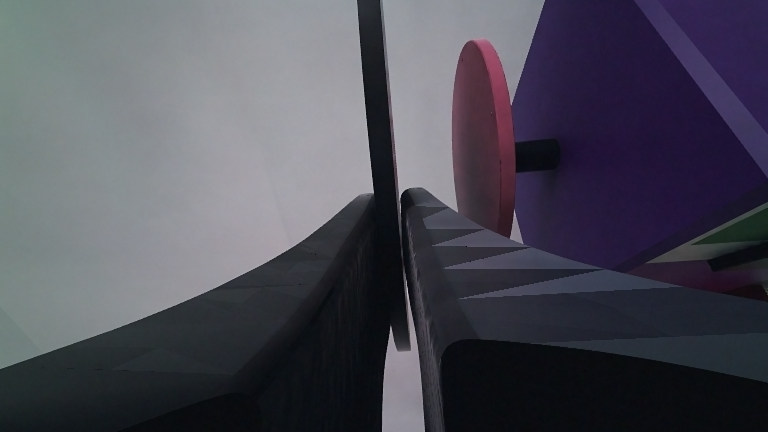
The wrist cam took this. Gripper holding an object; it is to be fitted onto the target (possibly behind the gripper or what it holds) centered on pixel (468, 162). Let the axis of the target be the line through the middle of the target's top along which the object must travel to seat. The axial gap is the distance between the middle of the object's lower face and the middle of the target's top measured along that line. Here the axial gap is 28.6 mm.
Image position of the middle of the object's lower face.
[395, 155]
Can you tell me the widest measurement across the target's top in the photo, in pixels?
231
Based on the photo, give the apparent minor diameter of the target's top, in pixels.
47
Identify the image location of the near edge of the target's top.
[500, 163]
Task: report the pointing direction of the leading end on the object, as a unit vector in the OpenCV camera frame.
[0.99, -0.08, -0.06]
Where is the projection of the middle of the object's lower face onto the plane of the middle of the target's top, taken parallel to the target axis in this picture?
[464, 148]
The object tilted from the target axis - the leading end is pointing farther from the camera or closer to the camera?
farther
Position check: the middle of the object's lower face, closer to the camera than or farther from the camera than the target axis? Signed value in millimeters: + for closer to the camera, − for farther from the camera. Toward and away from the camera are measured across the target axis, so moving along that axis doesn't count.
-5.9
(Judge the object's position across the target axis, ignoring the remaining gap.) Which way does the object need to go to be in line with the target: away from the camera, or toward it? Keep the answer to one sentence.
It needs to go toward the camera.
